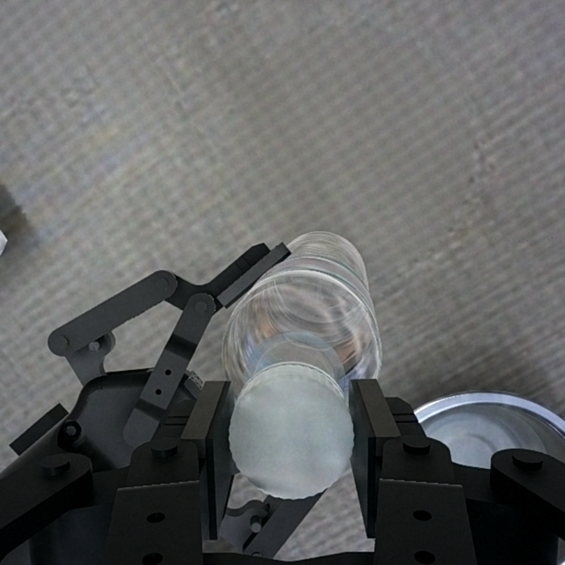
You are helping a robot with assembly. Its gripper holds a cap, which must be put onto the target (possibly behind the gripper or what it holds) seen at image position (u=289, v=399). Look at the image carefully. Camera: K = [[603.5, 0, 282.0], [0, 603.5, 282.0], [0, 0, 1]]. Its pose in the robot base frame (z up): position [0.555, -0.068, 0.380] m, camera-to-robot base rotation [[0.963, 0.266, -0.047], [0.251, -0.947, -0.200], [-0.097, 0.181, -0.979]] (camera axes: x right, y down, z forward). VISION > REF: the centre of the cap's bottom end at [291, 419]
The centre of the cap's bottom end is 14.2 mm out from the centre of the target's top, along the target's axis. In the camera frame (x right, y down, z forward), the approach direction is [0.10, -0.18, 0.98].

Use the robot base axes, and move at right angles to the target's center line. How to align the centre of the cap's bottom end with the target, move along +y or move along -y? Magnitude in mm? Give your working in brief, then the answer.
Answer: Move right ≈ -1.6 mm, along [1.00, 0.06, 0.00]
Move farther from the camera ≈ 0.3 mm, along [0.06, -1.00, 0.00]
y: -1.6 × 0.06 + 0.3 × -1.0 = -0.4 mm
Answer: -y, 0.4 mm
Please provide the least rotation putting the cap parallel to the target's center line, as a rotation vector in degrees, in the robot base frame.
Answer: [9, -1, 0]
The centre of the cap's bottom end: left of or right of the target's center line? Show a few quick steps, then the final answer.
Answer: Leading end at [291, 419], target at [289, 399]
Gap along the axis ≈ 14.2 mm
Pushed straight on, it lands at [295, 399]
Its miss has a component of 5.8 px right
Scale that way ≈ 3.52 px/mm
Offset = 5.8 / 3.52 = 1.6 mm
Answer: right
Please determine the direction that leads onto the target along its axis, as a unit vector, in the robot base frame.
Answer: [0.00, 0.00, -1.00]
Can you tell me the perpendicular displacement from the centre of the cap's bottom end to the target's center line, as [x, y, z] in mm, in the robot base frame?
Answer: [-1.6, -0.4, 0.0]
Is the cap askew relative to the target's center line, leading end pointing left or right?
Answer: left
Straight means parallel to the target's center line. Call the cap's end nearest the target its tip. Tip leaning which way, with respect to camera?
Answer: Away from the camera.
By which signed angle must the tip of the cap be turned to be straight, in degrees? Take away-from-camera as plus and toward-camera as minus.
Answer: -9°
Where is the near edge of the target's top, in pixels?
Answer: [298, 358]
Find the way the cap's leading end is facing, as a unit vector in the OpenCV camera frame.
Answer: [0.03, -0.04, 1.00]
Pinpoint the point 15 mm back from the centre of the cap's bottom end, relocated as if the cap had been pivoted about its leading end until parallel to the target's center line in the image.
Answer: [286, 445]
